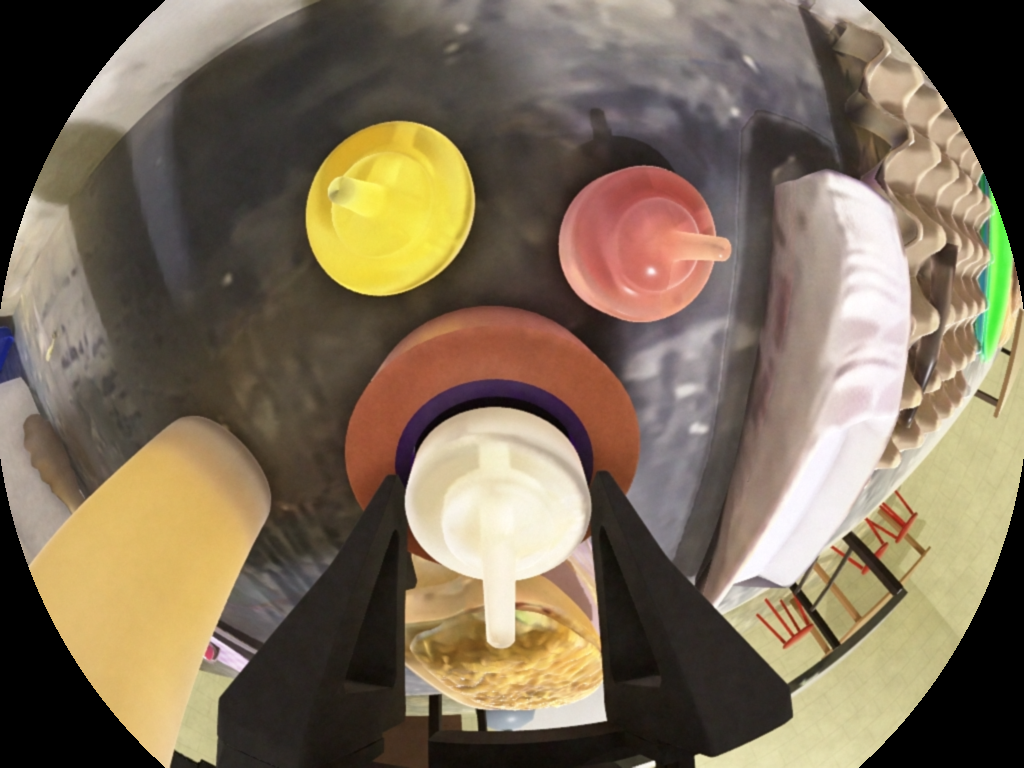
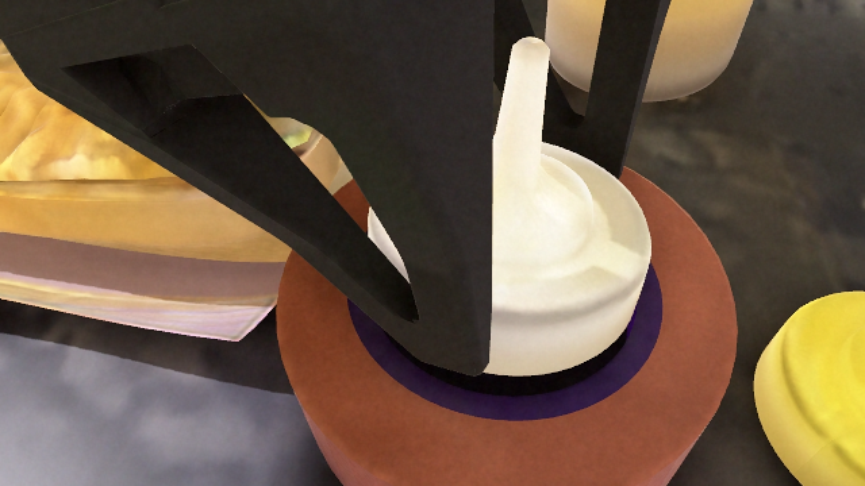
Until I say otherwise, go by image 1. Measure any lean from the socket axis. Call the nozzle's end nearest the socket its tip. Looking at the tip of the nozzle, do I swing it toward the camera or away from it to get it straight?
Toward

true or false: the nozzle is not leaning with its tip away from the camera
false

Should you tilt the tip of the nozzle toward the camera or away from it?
toward

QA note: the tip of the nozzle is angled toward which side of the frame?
Right

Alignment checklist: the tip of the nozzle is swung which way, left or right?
right
